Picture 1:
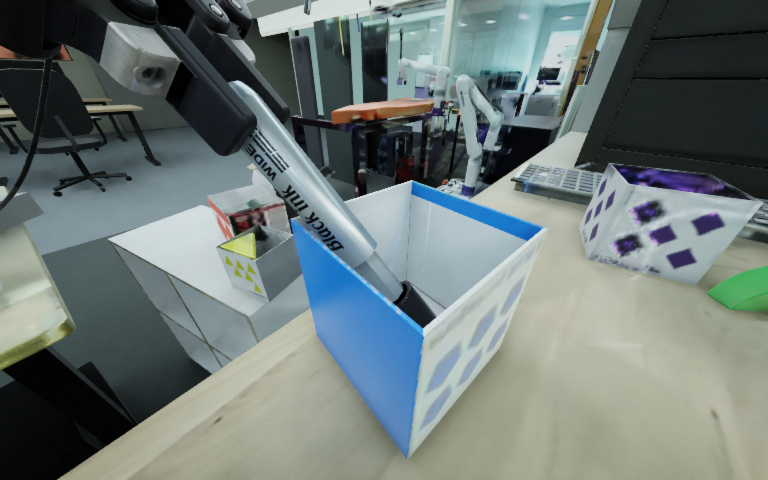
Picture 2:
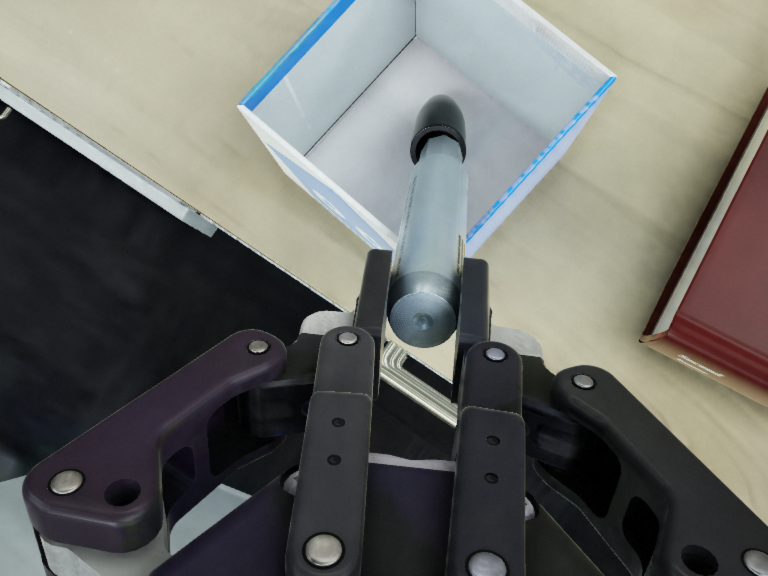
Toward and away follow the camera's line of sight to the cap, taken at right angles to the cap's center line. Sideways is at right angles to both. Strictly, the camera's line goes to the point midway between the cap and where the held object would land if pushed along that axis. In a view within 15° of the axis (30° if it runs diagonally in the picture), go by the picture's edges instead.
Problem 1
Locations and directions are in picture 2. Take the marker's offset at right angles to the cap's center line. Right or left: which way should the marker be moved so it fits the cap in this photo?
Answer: left
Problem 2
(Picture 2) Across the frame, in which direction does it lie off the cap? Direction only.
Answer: right
